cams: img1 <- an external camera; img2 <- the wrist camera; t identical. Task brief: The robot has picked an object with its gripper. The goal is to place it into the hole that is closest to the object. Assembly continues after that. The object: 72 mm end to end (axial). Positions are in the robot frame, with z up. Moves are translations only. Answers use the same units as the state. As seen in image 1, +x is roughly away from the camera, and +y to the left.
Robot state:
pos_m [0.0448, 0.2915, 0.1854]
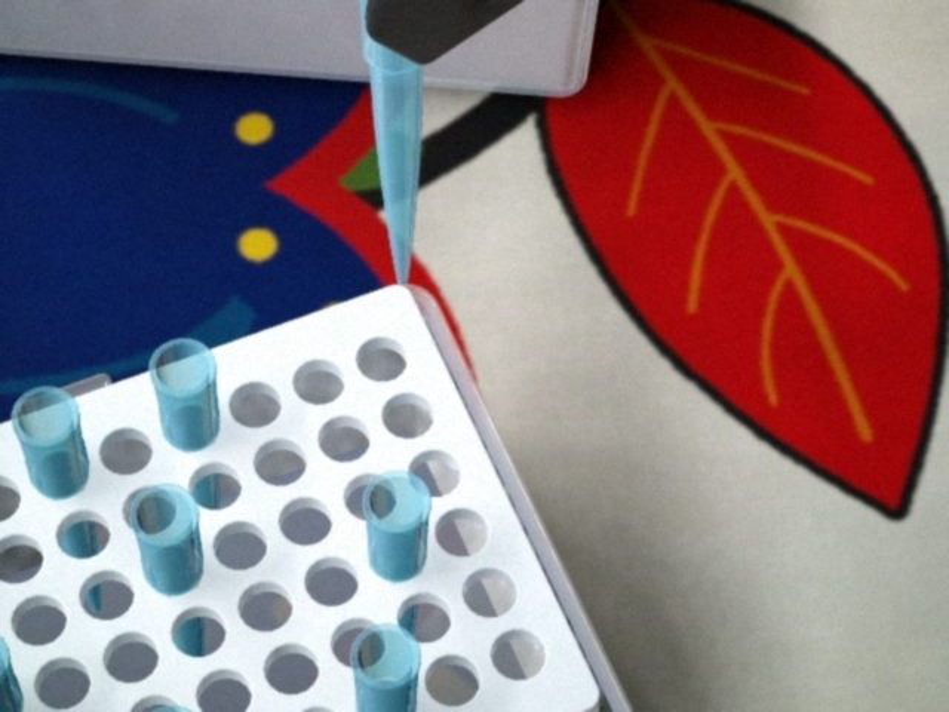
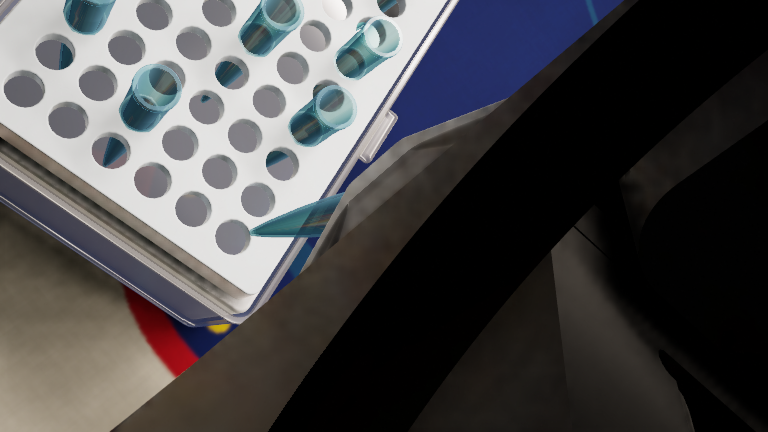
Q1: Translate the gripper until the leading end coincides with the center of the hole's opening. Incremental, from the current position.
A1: [-0.0008, 0.0031, -0.0225]

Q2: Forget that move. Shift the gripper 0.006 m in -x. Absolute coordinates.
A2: [0.0388, 0.2915, 0.1854]
